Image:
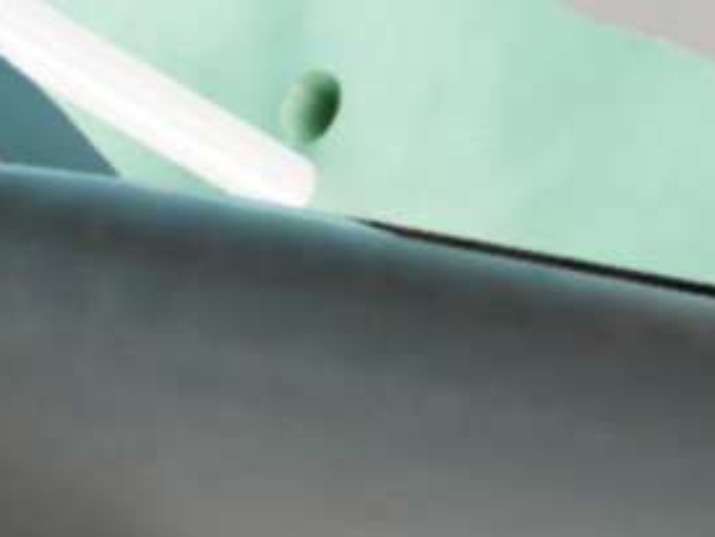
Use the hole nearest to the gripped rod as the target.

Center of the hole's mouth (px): [309, 107]
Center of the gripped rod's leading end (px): [296, 192]
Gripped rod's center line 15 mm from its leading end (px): [122, 90]
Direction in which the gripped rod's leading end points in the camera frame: [0.74, 0.47, 0.48]
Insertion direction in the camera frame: [0.70, 0.40, 0.59]
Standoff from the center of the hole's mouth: 0.3 mm
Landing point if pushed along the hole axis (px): [299, 194]

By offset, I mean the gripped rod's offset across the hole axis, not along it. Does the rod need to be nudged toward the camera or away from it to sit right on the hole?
Away from it

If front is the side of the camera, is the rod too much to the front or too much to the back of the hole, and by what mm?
Too much to the front, 3.0 mm.

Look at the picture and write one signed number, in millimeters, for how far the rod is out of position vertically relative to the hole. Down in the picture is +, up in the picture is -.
+5.3 mm

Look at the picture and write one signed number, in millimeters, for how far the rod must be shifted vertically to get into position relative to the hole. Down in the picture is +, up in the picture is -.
-5.3 mm

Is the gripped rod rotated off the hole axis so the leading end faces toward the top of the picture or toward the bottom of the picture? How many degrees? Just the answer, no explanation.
Down, 3 degrees

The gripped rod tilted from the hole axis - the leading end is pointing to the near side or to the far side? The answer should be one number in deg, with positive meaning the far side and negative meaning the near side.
-7

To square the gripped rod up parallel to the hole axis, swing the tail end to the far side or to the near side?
Near side
